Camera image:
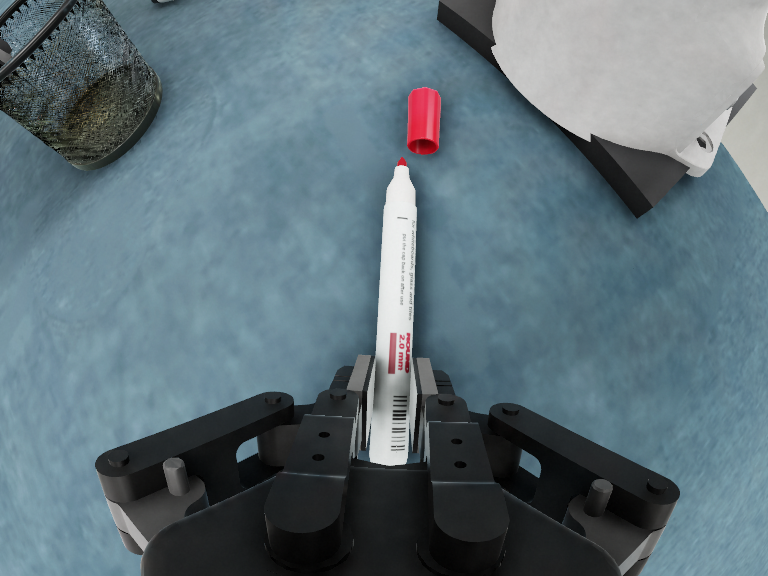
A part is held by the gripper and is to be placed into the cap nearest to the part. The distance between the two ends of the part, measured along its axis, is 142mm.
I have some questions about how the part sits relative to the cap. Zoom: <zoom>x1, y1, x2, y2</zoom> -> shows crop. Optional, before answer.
<zoom>360, 120, 470, 230</zoom>
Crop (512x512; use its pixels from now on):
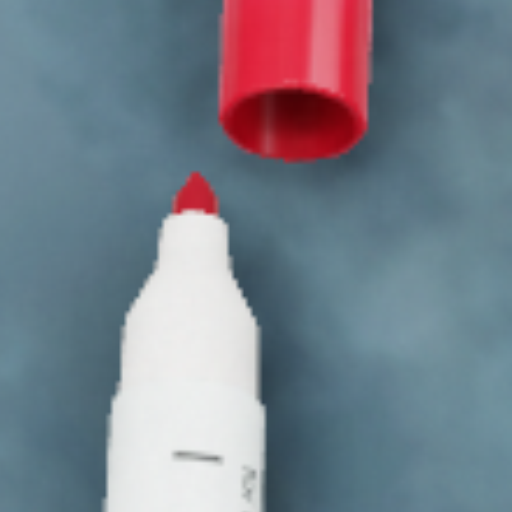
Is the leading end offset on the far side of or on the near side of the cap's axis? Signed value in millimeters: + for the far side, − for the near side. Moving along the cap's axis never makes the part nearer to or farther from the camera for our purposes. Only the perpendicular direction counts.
-2
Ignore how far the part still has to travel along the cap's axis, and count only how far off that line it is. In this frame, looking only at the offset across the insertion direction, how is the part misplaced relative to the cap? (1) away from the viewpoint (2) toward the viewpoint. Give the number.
2
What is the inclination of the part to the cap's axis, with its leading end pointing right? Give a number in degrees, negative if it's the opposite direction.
-1.4
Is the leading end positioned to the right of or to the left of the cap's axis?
Left
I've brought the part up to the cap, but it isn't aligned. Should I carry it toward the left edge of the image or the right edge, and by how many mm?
The right edge, 10 mm
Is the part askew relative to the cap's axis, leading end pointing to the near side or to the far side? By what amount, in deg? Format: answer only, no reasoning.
1.0° to the far side
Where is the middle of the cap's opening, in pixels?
(292, 124)
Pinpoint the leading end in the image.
(196, 177)
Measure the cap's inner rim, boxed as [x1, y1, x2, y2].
[228, 89, 357, 158]
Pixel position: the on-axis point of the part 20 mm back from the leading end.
(190, 352)
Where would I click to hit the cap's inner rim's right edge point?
(357, 129)
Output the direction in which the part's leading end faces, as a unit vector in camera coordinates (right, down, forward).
[0.05, -0.97, 0.23]
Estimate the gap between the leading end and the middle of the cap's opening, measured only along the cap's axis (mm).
9
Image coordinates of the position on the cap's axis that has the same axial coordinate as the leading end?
(290, 194)
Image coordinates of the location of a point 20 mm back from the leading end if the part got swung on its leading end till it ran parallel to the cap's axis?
(185, 354)
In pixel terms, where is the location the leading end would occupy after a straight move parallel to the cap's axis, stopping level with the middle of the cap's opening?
(201, 108)
